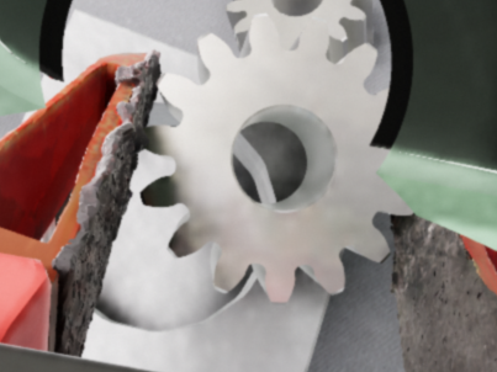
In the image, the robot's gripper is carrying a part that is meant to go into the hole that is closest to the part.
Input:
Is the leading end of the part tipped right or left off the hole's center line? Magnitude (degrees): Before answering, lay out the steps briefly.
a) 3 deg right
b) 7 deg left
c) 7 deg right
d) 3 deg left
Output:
Leading end at (266, 162)
20 mm back along its center line: (280, 159)
If it were straight, that would be at (286, 131)
The difference has a component of 6.0 px left
At about 6.44 px/mm, that's 6.0 / 6.44 = 0.9 mm
Its back end leans asin(0.9 / 20) = 3° that way, so its leading end points right
So: a
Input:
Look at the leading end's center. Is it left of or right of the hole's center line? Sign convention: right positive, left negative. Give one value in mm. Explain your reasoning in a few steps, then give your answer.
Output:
Leading end at (266, 162), hole at (162, 212)
Gap along the axis ≈ 7.7 mm
Pushed straight in, it lands at (260, 171)
Its miss has a component of 96.6 px right
Scale that way ≈ 5.23 px/mm
Offset = 96.6 / 5.23 = 18.5 mm
So: 18.5
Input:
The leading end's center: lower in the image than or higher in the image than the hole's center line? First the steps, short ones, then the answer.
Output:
Leading end at (266, 162), hole at (162, 212)
Gap along the axis ≈ 7.7 mm
Pushed straight in, it lands at (260, 171)
Its miss has a component of 43.3 px up in the image
Scale that way ≈ 5.12 px/mm
Offset = 43.3 / 5.12 = 8.5 mm
So: Higher
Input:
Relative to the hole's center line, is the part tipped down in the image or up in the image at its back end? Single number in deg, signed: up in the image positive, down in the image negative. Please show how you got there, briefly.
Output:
Leading end at (266, 162)
20 mm back along its center line: (280, 159)
If it were straight, that would be at (286, 131)
The difference has a component of 27.1 px down in the image
At about 6.31 px/mm, that's 27.1 / 6.31 = 4.3 mm
Its back end leans asin(4.3 / 20) = 12° that way, so its leading end points up in the image
So: -12
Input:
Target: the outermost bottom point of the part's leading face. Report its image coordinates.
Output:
(263, 278)
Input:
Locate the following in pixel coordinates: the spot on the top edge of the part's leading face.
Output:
(269, 47)
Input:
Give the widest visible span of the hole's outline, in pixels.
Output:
236
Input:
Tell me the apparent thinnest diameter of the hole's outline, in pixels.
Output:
227
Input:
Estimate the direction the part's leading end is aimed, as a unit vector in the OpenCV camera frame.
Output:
[-0.12, 0.00, 0.99]
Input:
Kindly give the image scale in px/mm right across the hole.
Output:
5.4
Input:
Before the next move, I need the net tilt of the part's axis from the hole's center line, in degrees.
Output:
13
